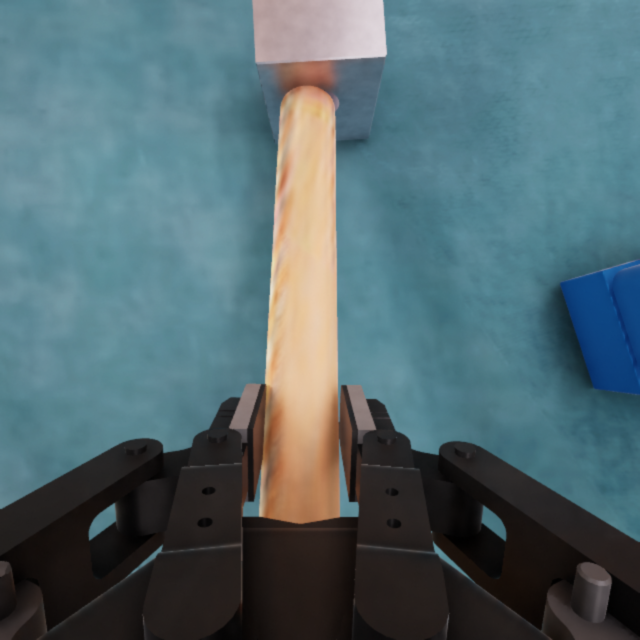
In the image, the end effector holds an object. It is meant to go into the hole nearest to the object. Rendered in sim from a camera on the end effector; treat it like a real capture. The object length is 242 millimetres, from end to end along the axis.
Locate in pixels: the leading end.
x=307, y=107

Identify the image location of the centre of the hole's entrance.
x=311, y=105

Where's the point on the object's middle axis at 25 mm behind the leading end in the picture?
x=307, y=147

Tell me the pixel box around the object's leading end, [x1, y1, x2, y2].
[280, 83, 334, 128]

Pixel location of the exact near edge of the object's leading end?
x=306, y=83

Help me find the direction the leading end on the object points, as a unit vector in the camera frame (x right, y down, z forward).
[0.00, -0.92, 0.40]

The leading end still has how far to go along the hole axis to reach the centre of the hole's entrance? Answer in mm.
4.3 mm

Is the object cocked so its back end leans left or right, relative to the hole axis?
left

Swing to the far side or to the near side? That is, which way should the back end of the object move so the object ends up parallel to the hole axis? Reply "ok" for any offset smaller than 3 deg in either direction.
far side

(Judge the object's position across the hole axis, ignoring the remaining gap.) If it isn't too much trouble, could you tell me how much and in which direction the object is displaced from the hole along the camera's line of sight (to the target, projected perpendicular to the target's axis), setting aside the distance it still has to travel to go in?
5.7 mm toward the camera

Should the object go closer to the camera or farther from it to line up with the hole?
Farther

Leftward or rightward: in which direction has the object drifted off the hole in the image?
Leftward

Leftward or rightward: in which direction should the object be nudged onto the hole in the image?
Rightward
